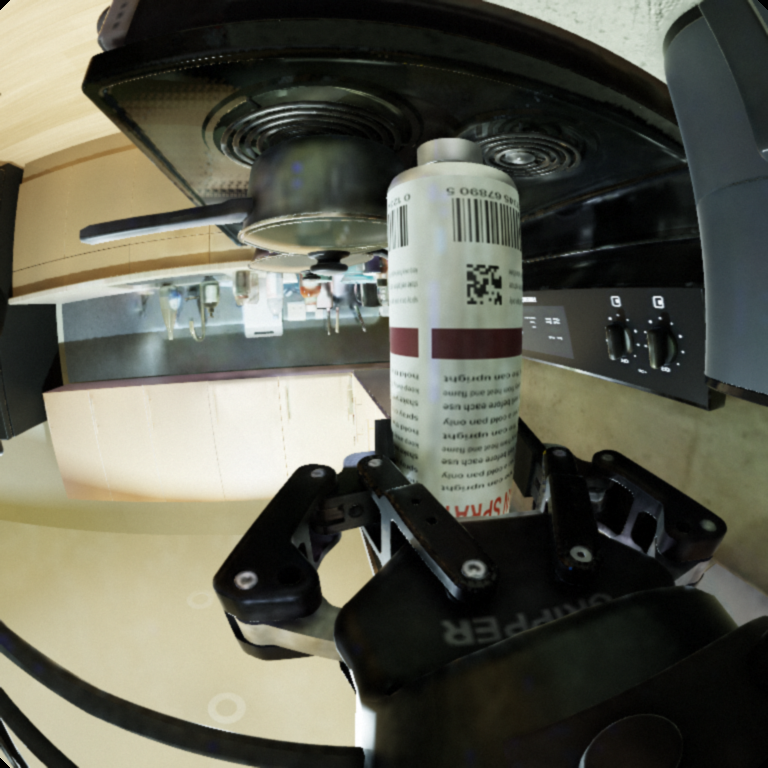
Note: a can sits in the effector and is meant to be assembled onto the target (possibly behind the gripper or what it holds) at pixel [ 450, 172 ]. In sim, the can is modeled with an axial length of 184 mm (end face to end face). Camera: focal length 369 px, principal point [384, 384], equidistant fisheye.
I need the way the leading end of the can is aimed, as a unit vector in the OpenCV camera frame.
[-0.02, -0.98, -0.19]
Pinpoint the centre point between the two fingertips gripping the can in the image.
[446, 432]
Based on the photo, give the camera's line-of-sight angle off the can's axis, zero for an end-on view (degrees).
70
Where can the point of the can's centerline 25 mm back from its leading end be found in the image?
[454, 242]
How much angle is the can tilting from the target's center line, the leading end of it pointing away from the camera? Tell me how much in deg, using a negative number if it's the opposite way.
0
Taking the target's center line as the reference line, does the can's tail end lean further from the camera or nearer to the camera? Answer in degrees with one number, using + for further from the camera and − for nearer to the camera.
0
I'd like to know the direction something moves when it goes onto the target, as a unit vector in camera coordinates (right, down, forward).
[-0.02, -0.98, -0.20]
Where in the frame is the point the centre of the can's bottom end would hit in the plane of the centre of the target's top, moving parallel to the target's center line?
[451, 176]
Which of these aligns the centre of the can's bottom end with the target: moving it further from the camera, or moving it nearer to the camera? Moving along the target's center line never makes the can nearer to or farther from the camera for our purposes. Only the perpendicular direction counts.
nearer
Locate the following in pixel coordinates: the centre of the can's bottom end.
[452, 184]
